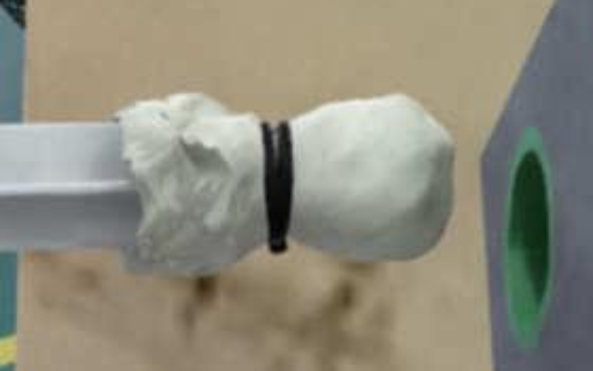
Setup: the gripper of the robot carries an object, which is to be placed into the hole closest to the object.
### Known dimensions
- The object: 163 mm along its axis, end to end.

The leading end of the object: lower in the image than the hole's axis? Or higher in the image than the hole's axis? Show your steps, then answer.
Leading end at [452, 180], hole at [528, 241]
Gap along the axis ≈ 6.8 mm
Pushed straight in, it lands at [510, 182]
Its miss has a component of 58.4 px up in the image
Scale that way ≈ 8.87 px/mm
Offset = 58.4 / 8.87 = 6.6 mm
Answer: Higher
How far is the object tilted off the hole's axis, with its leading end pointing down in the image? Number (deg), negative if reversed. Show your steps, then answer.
Leading end at [452, 180]
30 mm back along its center line: [184, 186]
If it were straight, that would be at [184, 172]
The difference has a component of 14.5 px down in the image
At about 9.06 px/mm, that's 14.5 / 9.06 = 1.6 mm
Its back end leans asin(1.6 / 30) = 3° that way, so its leading end points up in the image
Answer: -3
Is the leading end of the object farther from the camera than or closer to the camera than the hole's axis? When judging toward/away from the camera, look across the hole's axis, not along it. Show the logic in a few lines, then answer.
Leading end at [452, 180], hole at [528, 241]
Gap along the axis ≈ 6.8 mm
Pushed straight in, it lands at [510, 182]
Its miss has a component of 19.2 px farther from the camera
Scale that way ≈ 1.96 px/mm
Offset = 19.2 / 1.96 = 9.8 mm
Answer: Farther
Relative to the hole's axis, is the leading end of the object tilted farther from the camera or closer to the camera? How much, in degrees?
0°
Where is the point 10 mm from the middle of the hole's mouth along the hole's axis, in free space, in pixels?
[439, 239]
